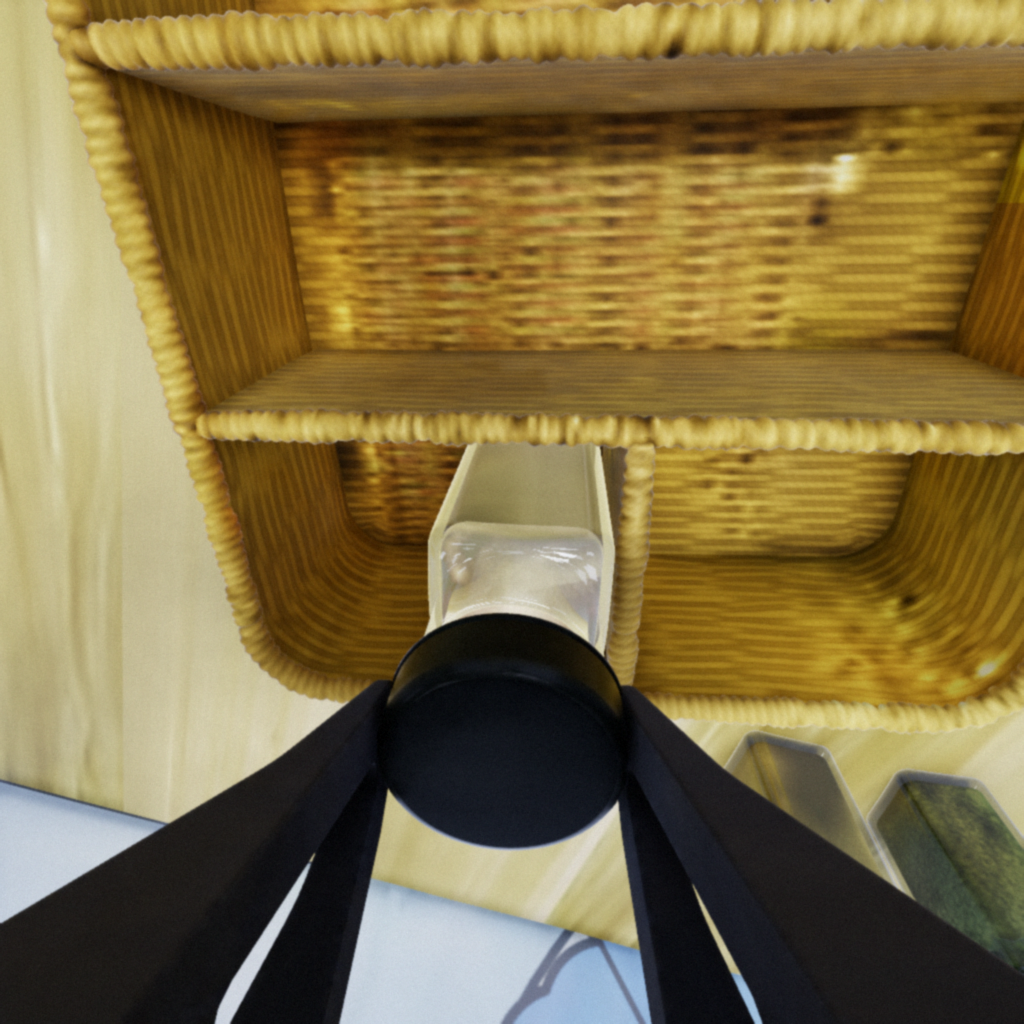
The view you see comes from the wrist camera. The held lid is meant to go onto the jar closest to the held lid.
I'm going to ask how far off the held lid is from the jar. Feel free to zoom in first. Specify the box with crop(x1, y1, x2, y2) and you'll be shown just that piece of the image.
crop(300, 440, 710, 850)
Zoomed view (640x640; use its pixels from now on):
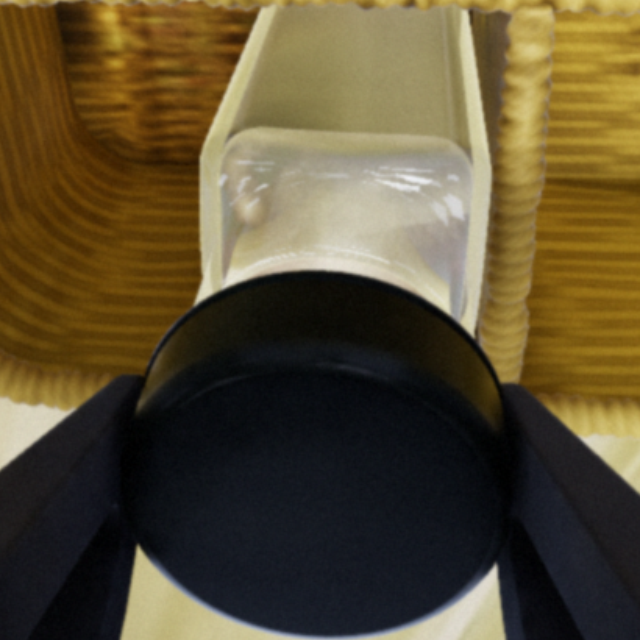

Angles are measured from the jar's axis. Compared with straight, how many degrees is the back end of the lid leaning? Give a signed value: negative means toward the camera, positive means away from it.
-4°

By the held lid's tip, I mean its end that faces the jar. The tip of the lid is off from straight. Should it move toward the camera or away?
toward
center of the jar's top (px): (330, 363)
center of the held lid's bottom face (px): (322, 421)
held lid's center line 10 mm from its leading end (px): (315, 487)
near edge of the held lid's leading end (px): (338, 269)
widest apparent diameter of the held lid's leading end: 366 px
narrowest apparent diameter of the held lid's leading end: 280 px
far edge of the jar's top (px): (319, 464)
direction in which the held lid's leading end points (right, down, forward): [0.07, -0.41, 0.91]
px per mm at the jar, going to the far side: 5.8
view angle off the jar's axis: 44 deg
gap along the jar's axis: 9.6 mm
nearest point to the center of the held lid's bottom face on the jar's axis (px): (324, 420)
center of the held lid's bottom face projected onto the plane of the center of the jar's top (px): (328, 364)
